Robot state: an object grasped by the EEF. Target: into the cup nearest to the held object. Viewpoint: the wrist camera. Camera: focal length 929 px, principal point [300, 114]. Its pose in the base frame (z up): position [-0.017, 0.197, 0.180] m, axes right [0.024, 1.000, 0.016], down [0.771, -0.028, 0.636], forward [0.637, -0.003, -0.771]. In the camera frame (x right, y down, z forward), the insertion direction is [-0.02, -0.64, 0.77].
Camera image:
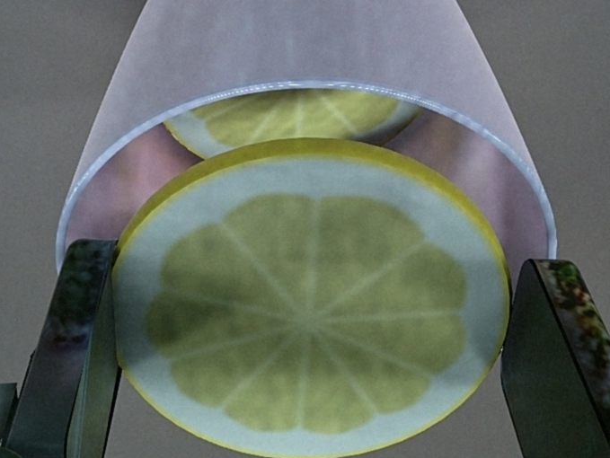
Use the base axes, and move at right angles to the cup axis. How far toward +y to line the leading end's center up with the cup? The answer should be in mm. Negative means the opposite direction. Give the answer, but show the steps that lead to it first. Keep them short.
Move to the right ≈ 0.0 mm, along [0.00, 1.00, 0.00]
Move away from the viewer ≈ 1.4 mm, along [1.00, 0.00, 0.00]
y: 0.0 × 1.0 + 1.4 × 0.0 = 0.0 mm
So: 0.0
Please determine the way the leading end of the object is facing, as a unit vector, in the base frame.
[0.16, 0.00, -0.99]
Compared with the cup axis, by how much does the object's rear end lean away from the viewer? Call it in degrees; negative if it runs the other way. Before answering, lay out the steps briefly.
If it were straight, the object would be seen about 51° from end-on
It's seen about 42° from end-on
Its rear end leans 51 - 42 = 9° toward the viewer, so its leading end points away from the viewer
So: -9
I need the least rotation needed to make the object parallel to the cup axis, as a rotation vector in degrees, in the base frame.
[0, 9, 0]
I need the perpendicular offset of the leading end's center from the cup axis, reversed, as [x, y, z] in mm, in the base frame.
[1.4, 0.0, 0.0]
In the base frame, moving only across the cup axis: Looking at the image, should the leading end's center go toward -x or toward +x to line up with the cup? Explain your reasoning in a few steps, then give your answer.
Move to the right ≈ 0.0 mm, along [0.00, 1.00, 0.00]
Move away from the viewer ≈ 1.4 mm, along [1.00, 0.00, 0.00]
x: 0.0 × 0.0 + 1.4 × 1.0 = 1.4 mm
So: +x
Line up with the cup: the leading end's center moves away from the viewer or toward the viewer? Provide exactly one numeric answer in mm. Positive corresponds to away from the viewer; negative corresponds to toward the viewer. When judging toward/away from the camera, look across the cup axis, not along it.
1.4
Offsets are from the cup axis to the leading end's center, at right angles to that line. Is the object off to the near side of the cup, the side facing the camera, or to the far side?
near
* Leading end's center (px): [307, 305]
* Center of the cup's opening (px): [306, 277]
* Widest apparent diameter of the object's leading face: 401 px
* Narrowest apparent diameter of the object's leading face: 307 px
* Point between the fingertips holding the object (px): [307, 277]
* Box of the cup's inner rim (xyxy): [65, 89, 547, 413]
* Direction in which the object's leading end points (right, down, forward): [-0.01, -0.50, 0.87]
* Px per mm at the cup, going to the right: 6.7
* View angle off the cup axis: 49°
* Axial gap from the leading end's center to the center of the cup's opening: 6.4 mm
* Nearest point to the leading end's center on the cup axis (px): [307, 311]
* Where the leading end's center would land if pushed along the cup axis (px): [306, 271]
